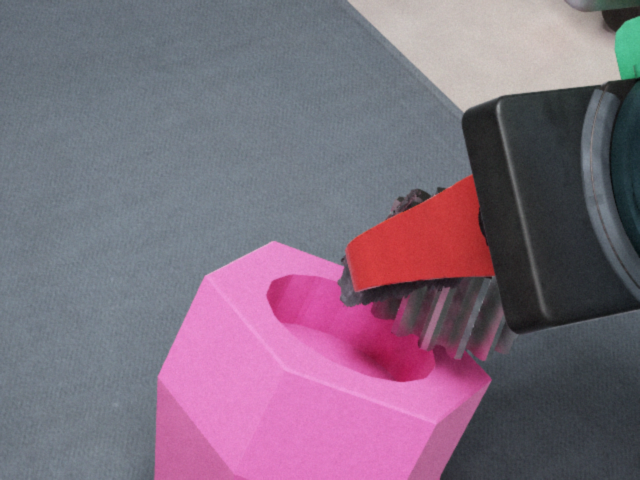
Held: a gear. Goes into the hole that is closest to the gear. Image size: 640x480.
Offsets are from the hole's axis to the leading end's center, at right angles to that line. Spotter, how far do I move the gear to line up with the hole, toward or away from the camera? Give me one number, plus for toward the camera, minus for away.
+14.9 mm
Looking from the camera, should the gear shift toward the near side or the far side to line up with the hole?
Near side
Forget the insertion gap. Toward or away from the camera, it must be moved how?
Toward the camera
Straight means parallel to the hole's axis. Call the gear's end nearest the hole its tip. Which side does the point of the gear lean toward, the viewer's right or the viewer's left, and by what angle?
The viewer's right, 6.3°
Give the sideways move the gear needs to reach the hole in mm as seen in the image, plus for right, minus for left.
-18.9 mm
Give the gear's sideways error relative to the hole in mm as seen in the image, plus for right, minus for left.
+18.9 mm
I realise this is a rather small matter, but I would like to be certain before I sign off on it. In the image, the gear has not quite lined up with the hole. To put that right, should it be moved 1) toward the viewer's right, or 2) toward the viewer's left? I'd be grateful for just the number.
2
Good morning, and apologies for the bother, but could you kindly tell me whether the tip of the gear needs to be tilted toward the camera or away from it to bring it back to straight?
Toward
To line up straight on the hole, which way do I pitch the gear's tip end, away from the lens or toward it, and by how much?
Toward the lens, 6.4°
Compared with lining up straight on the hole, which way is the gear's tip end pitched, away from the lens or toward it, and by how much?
Away from the lens, 6.4°
